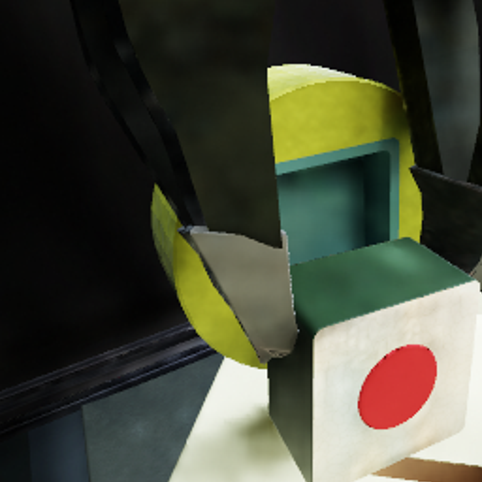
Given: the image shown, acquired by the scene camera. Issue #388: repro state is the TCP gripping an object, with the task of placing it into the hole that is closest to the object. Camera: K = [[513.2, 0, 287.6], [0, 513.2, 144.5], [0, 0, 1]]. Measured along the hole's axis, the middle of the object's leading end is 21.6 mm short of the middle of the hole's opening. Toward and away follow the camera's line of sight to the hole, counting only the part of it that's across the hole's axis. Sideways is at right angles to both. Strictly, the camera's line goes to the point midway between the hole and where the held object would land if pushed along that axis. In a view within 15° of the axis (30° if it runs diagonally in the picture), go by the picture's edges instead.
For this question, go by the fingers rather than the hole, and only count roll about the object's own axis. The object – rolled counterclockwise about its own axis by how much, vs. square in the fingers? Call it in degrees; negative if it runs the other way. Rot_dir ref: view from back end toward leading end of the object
-2
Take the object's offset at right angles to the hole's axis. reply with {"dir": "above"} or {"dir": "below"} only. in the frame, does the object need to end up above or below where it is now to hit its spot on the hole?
{"dir": "above"}
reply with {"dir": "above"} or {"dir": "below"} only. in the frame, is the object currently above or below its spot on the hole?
{"dir": "below"}
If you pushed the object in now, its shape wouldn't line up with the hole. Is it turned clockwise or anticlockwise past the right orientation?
It's turned clockwise past it.
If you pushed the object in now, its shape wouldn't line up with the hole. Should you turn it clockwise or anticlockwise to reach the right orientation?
Turn it anticlockwise.
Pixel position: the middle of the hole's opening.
[329, 233]
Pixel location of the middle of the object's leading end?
[341, 324]
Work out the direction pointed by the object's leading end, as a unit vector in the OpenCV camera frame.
[-0.43, -0.25, 0.87]
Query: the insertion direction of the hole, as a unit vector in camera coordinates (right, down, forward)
[-0.43, -0.26, 0.86]
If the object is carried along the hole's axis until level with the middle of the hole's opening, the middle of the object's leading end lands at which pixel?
[298, 278]
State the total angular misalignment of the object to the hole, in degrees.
1 degree
